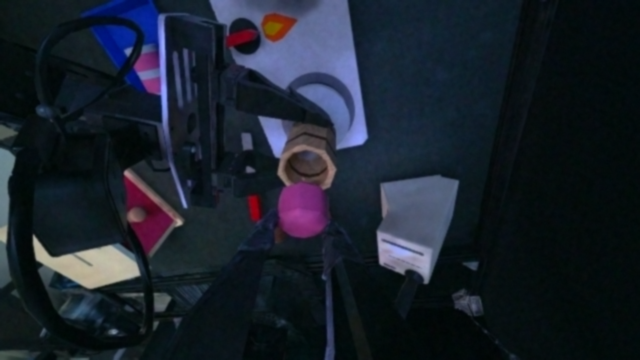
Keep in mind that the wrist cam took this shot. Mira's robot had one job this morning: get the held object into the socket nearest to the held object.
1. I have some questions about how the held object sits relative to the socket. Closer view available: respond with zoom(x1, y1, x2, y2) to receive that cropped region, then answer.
zoom(220, 50, 420, 250)
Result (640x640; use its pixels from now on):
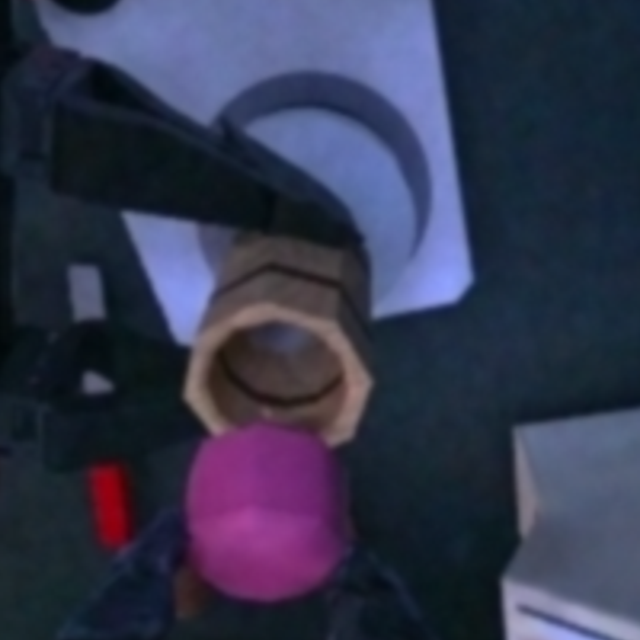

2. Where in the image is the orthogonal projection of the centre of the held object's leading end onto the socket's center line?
(258,491)

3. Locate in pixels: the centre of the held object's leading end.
(270,453)

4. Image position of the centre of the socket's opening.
(277,388)

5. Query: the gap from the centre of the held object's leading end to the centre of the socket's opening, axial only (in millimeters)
36.4

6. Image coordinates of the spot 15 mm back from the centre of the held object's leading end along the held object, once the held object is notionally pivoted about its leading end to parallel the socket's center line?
(260,508)

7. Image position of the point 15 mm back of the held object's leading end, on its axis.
(265,523)

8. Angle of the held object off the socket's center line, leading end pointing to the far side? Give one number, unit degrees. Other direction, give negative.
-15

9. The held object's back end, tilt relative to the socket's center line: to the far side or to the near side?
far side

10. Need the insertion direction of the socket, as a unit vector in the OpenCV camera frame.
[0.05, -0.58, 0.81]

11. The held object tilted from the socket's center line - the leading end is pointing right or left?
left

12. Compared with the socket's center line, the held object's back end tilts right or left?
right

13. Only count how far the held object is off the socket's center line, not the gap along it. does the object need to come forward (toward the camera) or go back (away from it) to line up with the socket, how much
back, 9.8 mm

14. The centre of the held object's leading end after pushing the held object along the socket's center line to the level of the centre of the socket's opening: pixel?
(287,354)

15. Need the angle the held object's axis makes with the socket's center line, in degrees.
16
